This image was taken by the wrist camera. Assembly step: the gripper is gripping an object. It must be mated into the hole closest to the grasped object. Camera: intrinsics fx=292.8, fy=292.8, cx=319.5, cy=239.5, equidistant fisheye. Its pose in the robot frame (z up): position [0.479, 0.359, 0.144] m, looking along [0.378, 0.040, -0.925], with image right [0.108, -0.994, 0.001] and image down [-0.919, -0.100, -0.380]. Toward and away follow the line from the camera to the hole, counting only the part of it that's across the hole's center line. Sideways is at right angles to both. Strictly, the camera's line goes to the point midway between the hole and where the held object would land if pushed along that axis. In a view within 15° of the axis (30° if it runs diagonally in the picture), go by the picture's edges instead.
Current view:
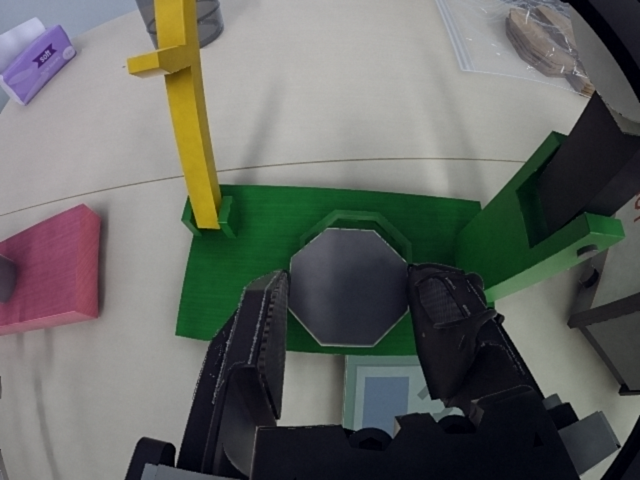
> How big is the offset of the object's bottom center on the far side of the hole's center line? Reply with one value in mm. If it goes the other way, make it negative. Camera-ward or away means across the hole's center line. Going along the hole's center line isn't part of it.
-17
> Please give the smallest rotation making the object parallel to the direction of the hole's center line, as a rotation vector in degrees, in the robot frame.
[0, 0, 0]
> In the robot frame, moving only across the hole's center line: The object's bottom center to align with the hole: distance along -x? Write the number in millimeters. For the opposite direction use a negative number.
-17
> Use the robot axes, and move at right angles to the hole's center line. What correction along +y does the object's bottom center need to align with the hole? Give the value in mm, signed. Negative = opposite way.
-4
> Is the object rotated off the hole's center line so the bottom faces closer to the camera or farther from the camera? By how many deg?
0 degrees
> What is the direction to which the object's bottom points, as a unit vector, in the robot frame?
[0.00, 0.00, -1.00]
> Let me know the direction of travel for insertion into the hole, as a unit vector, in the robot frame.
[0.00, 0.00, -1.00]
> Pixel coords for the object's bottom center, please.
(347, 291)
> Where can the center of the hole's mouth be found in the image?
(356, 262)
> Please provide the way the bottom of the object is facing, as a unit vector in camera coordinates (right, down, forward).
[0.00, 0.38, 0.93]
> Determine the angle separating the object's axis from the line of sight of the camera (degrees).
13
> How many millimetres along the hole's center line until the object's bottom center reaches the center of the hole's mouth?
14 mm
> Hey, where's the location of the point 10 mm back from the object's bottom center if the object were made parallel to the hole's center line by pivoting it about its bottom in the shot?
(349, 285)
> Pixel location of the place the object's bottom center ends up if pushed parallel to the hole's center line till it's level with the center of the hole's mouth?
(344, 297)
